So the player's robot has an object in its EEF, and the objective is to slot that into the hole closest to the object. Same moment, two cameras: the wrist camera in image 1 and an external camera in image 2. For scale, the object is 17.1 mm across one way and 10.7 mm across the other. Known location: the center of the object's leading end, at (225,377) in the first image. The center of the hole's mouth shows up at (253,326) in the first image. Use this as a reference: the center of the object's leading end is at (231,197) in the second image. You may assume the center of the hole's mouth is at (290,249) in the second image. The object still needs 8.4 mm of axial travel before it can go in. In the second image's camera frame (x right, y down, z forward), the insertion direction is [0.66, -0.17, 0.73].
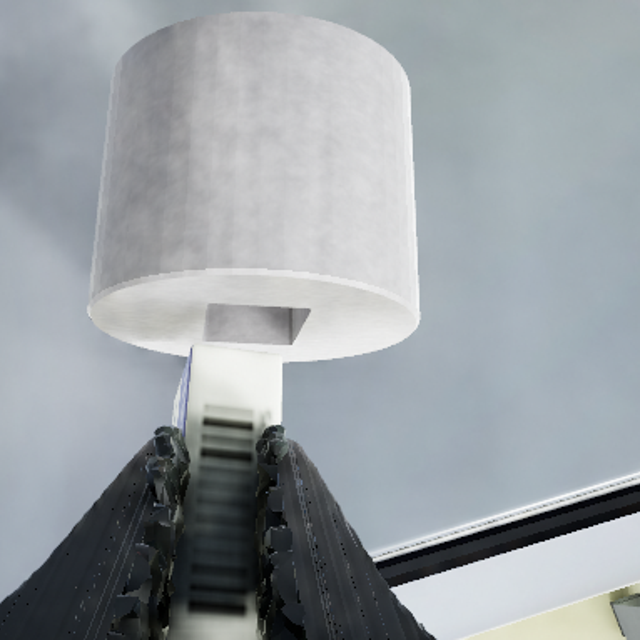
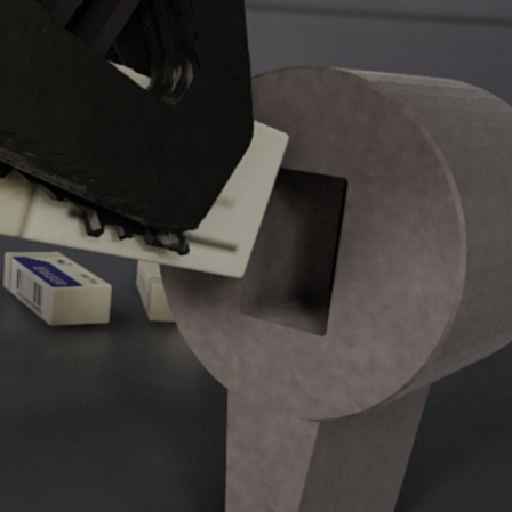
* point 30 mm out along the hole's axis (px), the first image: (246,565)
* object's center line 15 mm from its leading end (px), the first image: (217,498)
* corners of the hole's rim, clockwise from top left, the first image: (207,303), (312,308), (292,345), (202,341)
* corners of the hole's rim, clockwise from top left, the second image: (255,163), (348,178), (325,337), (238,313)
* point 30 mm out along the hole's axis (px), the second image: (128,278)
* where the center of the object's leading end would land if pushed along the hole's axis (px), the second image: (271,193)
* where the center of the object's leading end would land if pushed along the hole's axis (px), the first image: (228,311)
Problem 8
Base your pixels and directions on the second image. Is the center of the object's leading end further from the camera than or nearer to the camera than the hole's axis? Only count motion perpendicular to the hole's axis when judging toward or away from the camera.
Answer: further
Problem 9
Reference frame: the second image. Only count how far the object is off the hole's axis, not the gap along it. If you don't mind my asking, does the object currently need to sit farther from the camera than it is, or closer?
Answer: closer
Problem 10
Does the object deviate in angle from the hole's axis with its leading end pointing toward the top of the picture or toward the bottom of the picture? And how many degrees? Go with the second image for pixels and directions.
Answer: 12.6 deg down
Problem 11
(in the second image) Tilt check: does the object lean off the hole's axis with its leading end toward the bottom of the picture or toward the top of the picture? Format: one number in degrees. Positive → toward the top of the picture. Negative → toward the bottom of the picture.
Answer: -12.6
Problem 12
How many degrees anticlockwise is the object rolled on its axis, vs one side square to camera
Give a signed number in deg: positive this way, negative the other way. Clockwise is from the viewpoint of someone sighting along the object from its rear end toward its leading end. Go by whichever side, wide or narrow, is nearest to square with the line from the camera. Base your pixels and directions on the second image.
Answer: -1.2
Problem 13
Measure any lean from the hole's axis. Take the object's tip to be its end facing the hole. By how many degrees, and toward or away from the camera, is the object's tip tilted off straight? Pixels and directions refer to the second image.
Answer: 1.7 degrees, away from the camera.
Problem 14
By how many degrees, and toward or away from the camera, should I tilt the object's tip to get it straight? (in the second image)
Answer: 1.7 degrees, toward the camera.
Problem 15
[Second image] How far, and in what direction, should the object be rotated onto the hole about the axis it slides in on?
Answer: 5.7 degrees counterclockwise
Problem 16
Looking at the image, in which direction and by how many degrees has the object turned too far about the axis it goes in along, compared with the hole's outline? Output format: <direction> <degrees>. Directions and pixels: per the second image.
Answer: clockwise 5.7
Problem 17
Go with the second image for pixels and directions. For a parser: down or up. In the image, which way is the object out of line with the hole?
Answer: up
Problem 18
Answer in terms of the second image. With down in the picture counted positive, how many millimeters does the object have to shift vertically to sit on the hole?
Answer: 7.2 mm
